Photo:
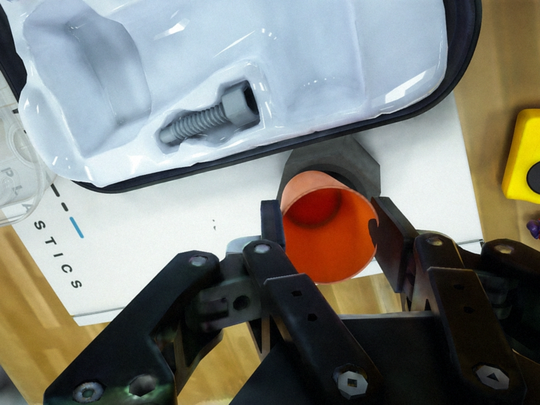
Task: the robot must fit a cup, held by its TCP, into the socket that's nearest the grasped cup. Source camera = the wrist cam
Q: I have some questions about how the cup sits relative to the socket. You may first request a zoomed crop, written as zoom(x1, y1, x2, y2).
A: zoom(200, 100, 400, 300)
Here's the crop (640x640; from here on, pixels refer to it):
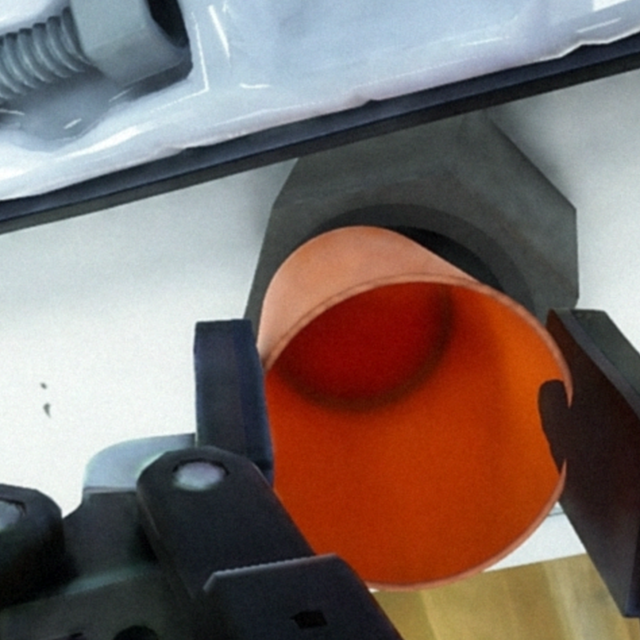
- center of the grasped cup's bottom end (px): (355, 317)
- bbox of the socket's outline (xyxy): [287, 226, 512, 429]
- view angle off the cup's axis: 18.0°
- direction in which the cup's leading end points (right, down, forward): [-0.04, -0.29, 0.96]
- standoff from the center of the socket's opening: 6.8 mm
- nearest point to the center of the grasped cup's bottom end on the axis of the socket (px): (393, 349)
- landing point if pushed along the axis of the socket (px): (361, 300)
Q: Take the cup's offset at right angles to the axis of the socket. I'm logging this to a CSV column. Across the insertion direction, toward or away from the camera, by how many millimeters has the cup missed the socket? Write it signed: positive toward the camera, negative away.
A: 3.6
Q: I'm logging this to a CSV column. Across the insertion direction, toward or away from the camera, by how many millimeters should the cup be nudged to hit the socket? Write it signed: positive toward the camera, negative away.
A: -3.6
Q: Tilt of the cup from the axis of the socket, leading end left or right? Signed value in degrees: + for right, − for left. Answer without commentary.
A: -12.8
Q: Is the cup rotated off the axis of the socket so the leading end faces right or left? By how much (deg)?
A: 12.8° left
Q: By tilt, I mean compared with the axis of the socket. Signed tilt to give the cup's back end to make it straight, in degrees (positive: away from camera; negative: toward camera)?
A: +12.1°
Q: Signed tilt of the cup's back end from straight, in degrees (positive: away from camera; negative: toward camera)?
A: -12.1°
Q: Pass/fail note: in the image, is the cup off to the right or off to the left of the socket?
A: Off to the left
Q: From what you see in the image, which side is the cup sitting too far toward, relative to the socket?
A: The left
